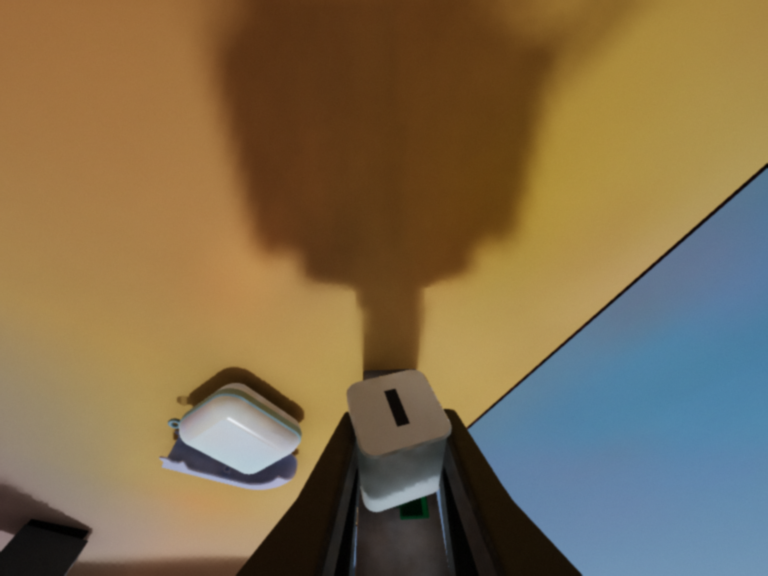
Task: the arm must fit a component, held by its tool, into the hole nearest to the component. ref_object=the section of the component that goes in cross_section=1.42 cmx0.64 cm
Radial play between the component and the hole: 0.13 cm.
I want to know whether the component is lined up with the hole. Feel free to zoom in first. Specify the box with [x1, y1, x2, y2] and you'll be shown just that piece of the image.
[330, 390, 490, 550]
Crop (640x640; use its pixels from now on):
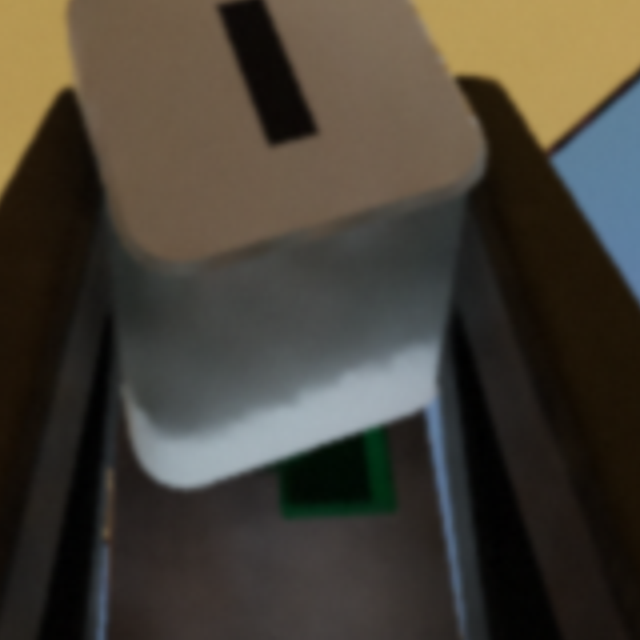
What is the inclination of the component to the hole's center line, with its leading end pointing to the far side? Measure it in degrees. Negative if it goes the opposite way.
1
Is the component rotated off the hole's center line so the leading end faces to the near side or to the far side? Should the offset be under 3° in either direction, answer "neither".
neither
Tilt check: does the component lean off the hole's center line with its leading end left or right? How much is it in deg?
0°
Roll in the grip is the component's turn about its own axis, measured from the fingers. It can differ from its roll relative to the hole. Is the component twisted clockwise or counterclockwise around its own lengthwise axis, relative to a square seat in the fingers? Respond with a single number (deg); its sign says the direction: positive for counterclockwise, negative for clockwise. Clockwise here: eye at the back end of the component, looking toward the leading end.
17
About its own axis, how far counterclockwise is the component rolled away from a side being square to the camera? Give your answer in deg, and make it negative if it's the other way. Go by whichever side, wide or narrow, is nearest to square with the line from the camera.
20
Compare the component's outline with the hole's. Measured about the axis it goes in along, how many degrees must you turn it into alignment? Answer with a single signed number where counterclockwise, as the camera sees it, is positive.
-14 degrees
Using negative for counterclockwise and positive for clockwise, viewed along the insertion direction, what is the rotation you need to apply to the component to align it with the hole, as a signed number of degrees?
+14°
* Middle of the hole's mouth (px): [327, 398]
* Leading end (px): [254, 388]
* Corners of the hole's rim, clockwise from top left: [272, 306], [363, 303], [390, 502], [286, 505]
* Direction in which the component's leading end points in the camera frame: [0.00, 0.86, 0.51]
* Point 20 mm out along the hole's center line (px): [337, 268]
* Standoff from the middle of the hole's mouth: 1.0 mm
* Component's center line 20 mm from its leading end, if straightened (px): [257, 257]
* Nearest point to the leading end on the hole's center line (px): [328, 392]
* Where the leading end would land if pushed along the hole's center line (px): [254, 394]
